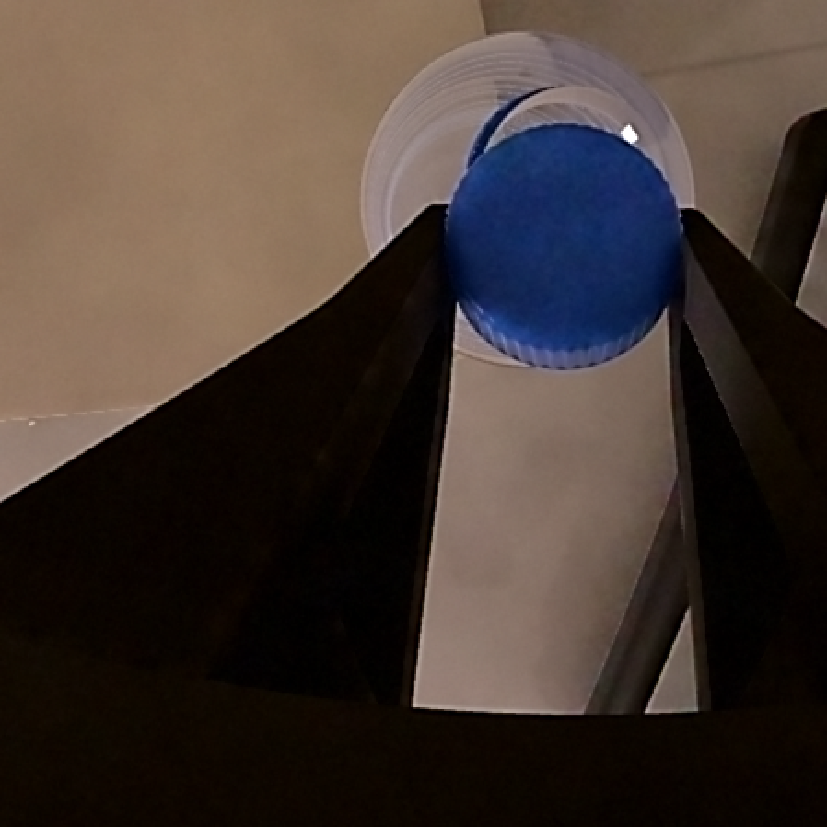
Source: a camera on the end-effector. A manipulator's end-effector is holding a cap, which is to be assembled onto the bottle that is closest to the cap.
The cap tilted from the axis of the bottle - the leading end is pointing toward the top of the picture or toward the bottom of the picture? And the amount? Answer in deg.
Down, 15.6°

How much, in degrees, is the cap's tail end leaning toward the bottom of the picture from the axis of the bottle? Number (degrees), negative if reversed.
-15.6

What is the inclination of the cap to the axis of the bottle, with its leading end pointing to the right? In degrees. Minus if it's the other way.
+8.4

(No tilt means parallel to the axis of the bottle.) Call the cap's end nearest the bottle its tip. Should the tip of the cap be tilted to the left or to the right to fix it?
The tip should be tilted to the left.
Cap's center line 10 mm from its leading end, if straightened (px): [576, 259]
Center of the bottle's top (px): [576, 176]

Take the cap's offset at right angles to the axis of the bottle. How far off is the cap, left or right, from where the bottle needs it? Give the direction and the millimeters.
3 mm left
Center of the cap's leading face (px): [563, 258]

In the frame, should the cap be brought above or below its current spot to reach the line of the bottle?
Above

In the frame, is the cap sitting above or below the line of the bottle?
Below
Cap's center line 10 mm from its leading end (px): [563, 237]
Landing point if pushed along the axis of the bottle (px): [555, 258]

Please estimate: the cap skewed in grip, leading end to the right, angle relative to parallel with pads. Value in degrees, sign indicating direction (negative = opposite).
+0.2
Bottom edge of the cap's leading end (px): [563, 371]
